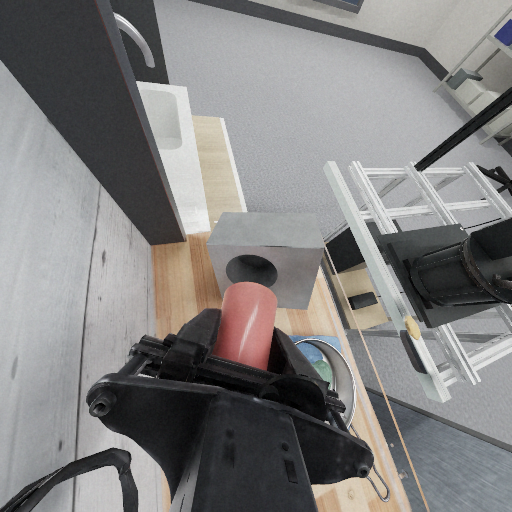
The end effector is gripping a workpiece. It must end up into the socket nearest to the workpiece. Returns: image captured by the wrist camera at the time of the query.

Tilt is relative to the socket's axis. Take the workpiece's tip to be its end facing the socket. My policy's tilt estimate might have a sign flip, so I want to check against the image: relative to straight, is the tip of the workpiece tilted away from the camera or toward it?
The tip is tilted away from the camera.

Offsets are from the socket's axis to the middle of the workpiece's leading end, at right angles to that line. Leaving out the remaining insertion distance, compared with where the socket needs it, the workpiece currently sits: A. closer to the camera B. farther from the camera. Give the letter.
B

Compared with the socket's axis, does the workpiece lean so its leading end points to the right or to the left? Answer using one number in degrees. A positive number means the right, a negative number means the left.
1
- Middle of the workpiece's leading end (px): [250, 300]
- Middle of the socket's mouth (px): [251, 274]
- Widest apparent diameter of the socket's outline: 52 px
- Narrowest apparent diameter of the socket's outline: 35 px
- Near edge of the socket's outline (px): [254, 255]
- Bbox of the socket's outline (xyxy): [225, 254, 277, 290]
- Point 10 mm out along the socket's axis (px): [249, 283]
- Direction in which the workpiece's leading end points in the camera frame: [0.13, -0.61, 0.78]
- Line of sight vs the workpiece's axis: 53°
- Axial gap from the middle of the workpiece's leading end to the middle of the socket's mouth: 23 mm
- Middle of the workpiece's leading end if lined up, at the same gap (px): [247, 296]
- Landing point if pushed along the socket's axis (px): [254, 278]
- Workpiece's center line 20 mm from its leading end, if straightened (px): [246, 324]
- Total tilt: 4°
